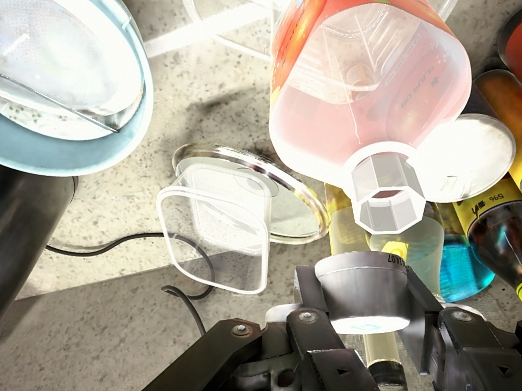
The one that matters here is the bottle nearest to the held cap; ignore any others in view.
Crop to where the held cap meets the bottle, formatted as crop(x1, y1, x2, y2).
crop(260, 140, 480, 360)
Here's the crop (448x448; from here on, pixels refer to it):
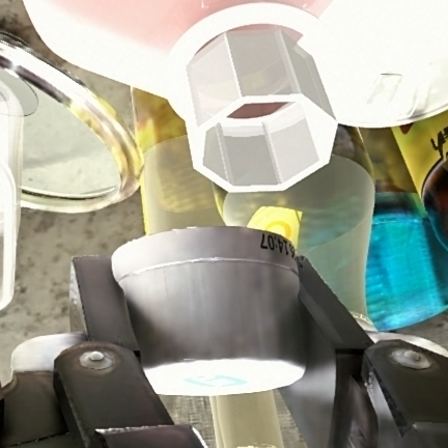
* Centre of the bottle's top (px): (263, 145)
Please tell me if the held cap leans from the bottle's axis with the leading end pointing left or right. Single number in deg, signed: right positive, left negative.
4.6
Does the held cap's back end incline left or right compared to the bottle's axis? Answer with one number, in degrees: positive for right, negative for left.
-4.6
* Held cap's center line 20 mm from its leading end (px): (214, 369)
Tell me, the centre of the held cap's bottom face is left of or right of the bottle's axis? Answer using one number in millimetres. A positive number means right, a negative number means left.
-14.4
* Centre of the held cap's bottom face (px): (201, 253)
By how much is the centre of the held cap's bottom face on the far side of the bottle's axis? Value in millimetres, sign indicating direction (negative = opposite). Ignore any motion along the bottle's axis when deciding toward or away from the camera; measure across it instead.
9.5
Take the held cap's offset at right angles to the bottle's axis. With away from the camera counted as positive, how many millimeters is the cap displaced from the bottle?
9.5 mm
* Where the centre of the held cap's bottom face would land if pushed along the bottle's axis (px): (191, 195)
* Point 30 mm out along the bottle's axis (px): (301, 285)
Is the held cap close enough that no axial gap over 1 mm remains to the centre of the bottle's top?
No
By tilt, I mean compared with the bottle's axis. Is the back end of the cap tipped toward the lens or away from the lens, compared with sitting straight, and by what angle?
Away from the lens, 21.1°
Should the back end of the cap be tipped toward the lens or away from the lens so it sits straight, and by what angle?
Toward the lens, 21.1°
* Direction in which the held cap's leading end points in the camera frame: [-0.01, -0.90, 0.43]
